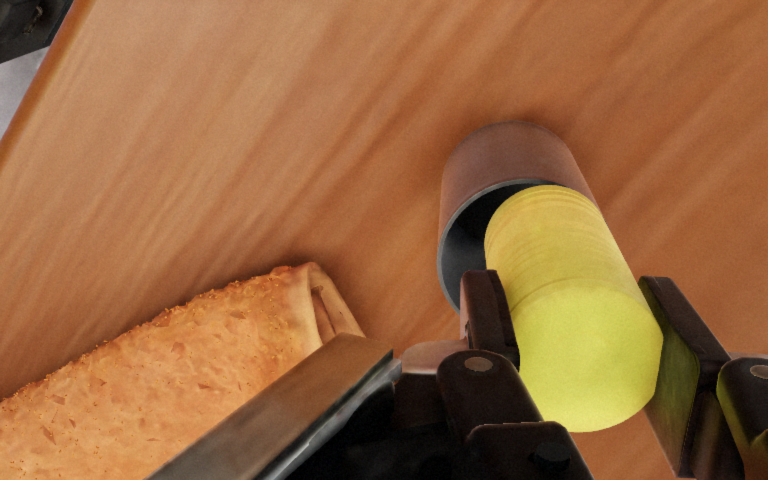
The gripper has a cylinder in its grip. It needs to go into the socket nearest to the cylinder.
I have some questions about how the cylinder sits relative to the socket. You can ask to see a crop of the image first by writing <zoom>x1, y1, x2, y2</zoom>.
<zoom>310, 40, 690, 420</zoom>
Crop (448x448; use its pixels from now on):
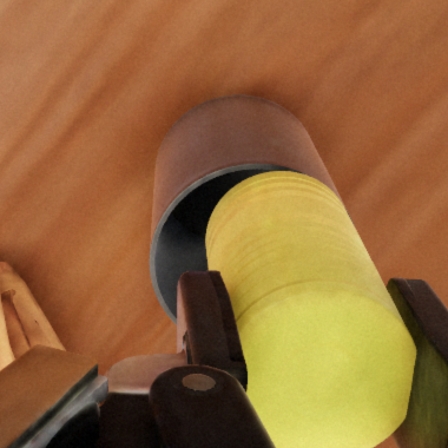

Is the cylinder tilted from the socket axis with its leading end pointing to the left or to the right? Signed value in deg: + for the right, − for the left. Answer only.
-1

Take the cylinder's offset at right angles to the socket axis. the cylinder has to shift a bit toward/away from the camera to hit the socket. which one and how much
away, 4.8 mm

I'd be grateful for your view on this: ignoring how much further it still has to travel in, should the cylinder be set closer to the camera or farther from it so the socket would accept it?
farther

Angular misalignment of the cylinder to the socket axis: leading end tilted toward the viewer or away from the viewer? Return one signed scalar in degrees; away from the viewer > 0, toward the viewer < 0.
+1
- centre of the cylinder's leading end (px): (277, 238)
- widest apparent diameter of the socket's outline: 200 px
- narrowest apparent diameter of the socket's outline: 181 px
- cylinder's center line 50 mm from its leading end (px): (311, 351)
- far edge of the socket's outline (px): (274, 348)
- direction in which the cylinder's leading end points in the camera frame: [0.07, -0.36, 0.93]
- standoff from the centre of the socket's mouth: 1.6 mm
